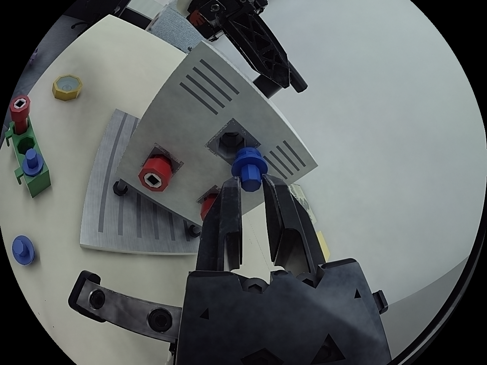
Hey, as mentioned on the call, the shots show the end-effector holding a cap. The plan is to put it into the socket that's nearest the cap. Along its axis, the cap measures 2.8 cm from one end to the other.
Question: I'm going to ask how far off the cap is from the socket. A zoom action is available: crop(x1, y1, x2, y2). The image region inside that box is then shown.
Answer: crop(200, 120, 300, 220)
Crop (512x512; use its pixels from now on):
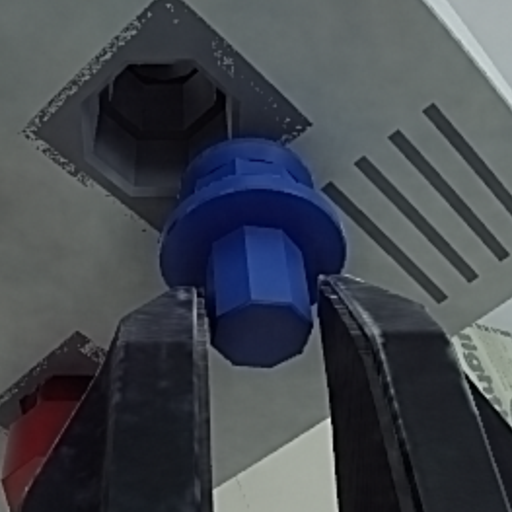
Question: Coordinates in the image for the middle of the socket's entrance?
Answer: x=160, y=129
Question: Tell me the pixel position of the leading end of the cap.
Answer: x=245, y=184
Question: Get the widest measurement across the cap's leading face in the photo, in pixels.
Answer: 126 px
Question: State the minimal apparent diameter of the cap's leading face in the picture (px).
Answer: 99 px
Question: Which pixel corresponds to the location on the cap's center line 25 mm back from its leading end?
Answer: x=259, y=317
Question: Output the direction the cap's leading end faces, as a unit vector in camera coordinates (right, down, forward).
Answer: [-0.05, -0.72, 0.69]
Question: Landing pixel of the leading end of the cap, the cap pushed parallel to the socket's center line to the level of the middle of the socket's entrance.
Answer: x=244, y=176
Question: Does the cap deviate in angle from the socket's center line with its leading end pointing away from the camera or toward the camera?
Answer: toward
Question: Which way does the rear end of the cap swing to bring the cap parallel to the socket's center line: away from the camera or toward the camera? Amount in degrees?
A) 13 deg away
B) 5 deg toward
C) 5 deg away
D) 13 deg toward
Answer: B
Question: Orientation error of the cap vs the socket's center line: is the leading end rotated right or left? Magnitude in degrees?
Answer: 0 deg
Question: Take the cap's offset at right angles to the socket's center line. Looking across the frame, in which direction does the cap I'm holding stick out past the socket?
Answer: To the right.
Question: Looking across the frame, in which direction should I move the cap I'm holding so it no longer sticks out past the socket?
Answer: To the left.
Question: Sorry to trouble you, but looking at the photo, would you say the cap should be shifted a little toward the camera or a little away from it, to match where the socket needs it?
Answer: toward
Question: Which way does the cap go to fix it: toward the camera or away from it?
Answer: Toward the camera, 8 mm.
